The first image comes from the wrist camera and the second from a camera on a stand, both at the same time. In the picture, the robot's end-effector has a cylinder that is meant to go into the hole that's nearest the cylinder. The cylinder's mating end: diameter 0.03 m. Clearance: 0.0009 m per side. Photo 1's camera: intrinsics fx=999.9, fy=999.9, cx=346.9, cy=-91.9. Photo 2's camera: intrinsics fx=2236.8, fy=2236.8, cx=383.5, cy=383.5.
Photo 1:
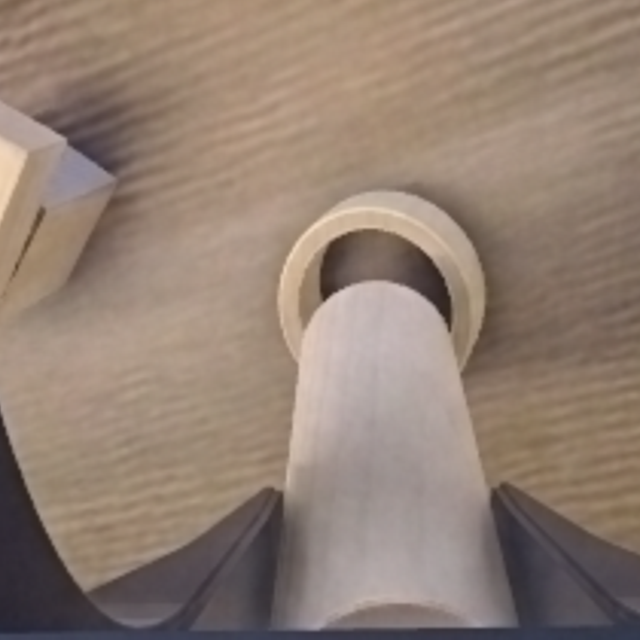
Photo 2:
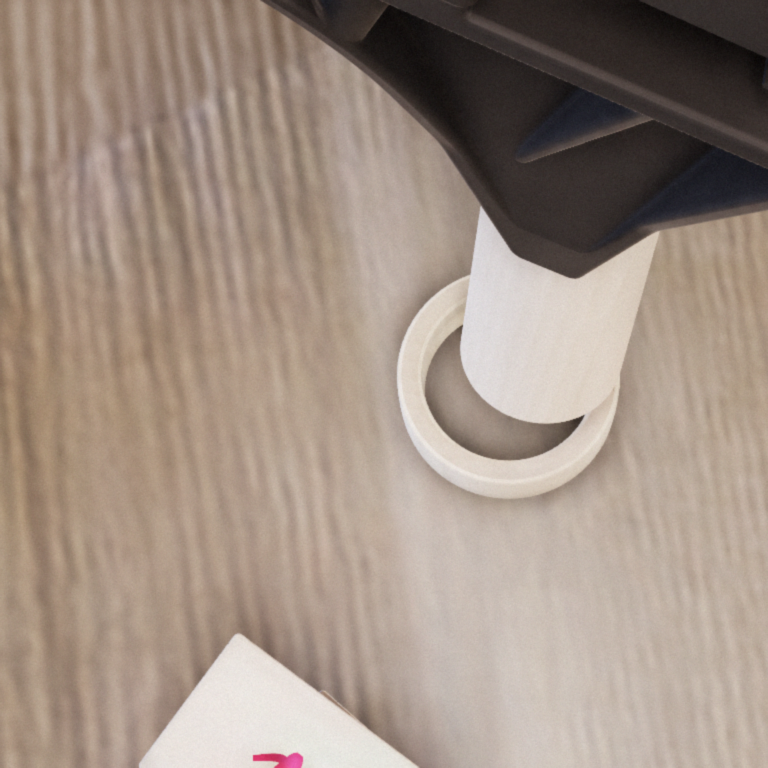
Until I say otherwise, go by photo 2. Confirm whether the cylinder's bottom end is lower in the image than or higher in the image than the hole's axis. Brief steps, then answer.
Leading end at (541, 351), hole at (507, 374)
Gap along the axis ≈ 9.4 mm
Pushed straight in, it lands at (540, 364)
Its miss has a component of 9.6 px toward the top of the picture
Scale that way ≈ 5.14 px/mm
Offset = 9.6 / 5.14 = 1.9 mm
Answer: higher
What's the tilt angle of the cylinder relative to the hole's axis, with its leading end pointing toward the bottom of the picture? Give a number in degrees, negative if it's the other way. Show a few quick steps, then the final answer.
Leading end at (541, 351)
20 mm back along its center line: (553, 296)
If it were straight, that would be at (543, 322)
The difference has a component of 27.5 px toward the top of the picture
At about 5.46 px/mm, that's 27.5 / 5.46 = 5.0 mm
Its tail end leans asin(5.0 / 20) = 14° that way, so its leading end points toward the bottom of the picture
Answer: 14
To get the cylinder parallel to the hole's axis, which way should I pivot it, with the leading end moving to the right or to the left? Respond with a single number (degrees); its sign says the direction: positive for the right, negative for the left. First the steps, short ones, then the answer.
Leading end at (541, 351)
20 mm back along its center line: (553, 296)
If it were straight, that would be at (543, 322)
The difference has a component of 10.6 px to the right
At about 5.69 px/mm, that's 10.6 / 5.69 = 1.9 mm
Its tail end leans asin(1.9 / 20) = 5° that way, so its leading end points to the left
Answer: 5
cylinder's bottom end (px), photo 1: (377, 357)
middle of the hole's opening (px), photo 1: (373, 310)
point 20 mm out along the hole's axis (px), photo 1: (346, 347)
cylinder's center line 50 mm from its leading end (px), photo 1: (385, 509)
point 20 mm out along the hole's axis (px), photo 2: (508, 347)
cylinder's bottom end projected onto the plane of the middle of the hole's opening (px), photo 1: (388, 339)
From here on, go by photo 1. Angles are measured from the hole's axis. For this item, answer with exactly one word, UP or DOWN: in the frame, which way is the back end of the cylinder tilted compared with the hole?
DOWN
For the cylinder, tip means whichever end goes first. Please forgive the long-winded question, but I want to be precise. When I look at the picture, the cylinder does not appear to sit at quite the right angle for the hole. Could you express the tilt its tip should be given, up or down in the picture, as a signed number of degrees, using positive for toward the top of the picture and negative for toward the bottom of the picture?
-2°
